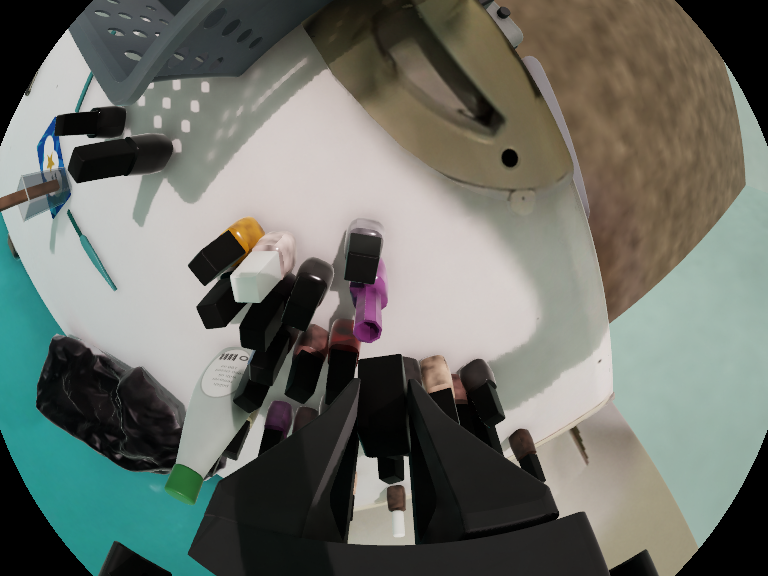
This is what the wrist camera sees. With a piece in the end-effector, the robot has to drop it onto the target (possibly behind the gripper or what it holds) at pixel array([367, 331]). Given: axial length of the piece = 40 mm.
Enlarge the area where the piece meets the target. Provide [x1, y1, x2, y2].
[300, 260, 490, 450]
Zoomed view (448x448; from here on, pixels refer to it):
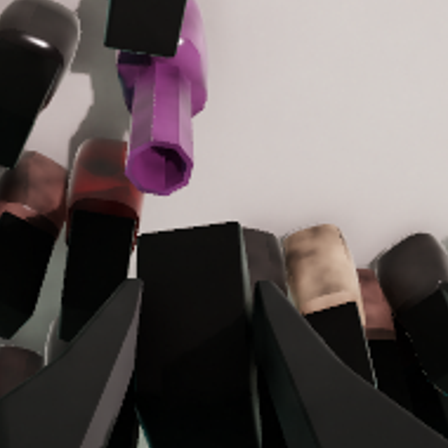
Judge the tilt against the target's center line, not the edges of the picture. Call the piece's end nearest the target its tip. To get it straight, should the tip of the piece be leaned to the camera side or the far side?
Lean it 5° to the camera side.
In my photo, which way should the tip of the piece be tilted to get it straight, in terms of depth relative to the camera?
Toward the camera
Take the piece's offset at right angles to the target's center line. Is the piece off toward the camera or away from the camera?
away from the camera
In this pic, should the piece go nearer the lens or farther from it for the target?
Nearer
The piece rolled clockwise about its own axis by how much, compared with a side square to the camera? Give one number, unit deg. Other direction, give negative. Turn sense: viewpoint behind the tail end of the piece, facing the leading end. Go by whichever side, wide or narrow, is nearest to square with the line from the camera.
-8
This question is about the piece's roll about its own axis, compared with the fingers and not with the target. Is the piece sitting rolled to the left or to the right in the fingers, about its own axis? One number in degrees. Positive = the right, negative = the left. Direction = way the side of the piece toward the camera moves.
-10
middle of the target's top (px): (158, 168)
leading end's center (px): (195, 268)
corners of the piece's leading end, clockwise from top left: (134, 234), (240, 219), (252, 298), (154, 311)
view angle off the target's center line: 35 deg
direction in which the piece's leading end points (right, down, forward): [-0.02, -0.36, 0.93]
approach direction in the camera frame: [-0.03, -0.44, 0.90]
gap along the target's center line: 24.8 mm
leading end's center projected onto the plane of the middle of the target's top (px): (192, 191)
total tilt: 5 deg
